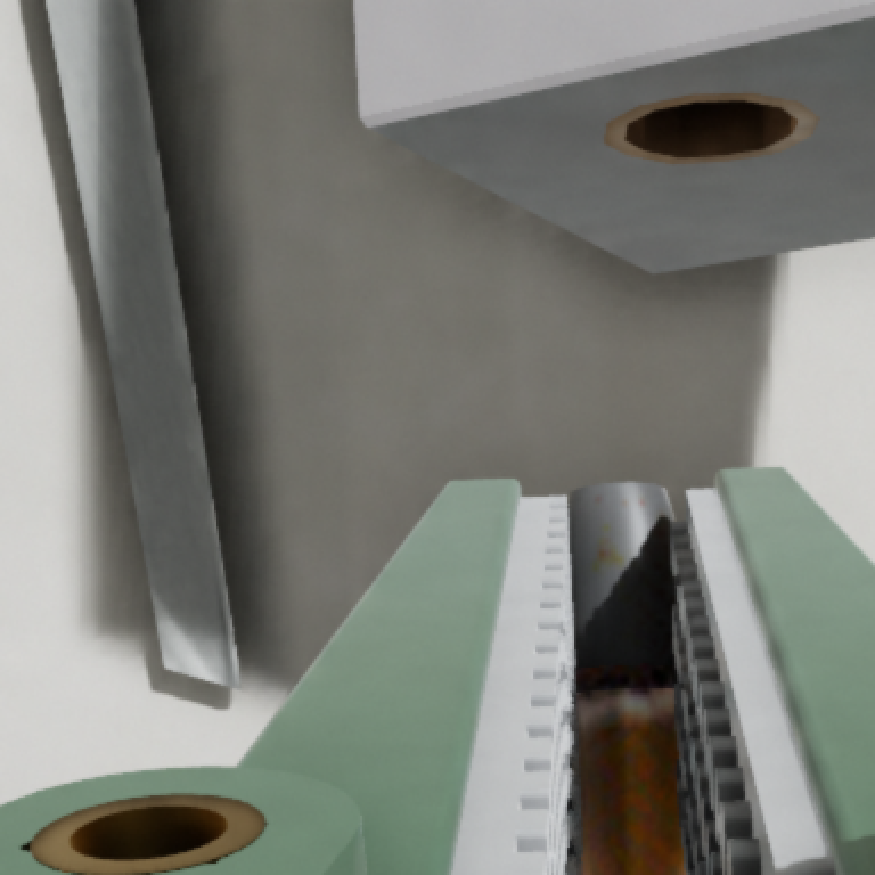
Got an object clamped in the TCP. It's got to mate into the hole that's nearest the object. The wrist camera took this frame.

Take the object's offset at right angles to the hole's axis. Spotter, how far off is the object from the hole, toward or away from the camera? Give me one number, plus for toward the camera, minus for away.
+2.6 mm
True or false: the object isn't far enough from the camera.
True
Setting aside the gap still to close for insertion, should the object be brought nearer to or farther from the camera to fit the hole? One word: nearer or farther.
farther
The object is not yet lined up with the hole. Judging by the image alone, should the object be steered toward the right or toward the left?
Toward the right
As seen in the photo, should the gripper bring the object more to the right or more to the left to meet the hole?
It should bring it more to the right.
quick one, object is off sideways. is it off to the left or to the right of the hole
to the left
